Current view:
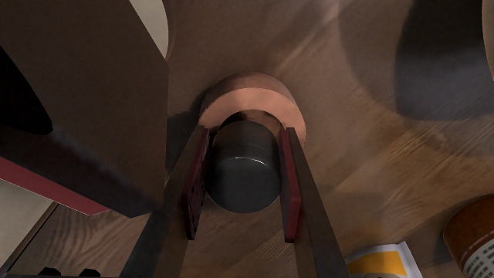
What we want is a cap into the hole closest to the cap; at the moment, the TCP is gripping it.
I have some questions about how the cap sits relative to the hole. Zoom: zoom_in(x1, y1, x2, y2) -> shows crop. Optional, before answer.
zoom_in(170, 80, 310, 220)
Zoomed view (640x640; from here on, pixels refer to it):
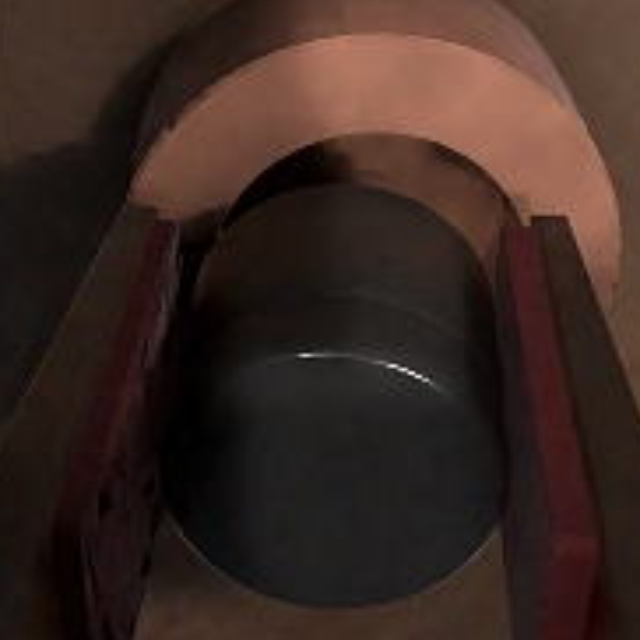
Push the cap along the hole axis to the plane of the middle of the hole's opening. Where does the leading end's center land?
[341, 295]
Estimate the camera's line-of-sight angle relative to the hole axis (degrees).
32.9
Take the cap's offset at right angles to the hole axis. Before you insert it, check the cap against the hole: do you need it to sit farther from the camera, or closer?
Closer
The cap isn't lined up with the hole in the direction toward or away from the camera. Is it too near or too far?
Too far
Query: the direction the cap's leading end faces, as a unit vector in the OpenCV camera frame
[0.03, -0.52, 0.86]
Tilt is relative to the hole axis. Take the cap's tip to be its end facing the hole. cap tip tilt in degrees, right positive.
4.4
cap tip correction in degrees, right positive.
-4.4
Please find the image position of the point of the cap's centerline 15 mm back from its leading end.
[338, 407]
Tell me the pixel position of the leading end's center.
[343, 318]
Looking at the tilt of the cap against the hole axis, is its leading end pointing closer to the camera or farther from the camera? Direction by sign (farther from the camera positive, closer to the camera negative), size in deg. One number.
1.6
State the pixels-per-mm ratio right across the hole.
9.4
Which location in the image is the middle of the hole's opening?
[370, 276]
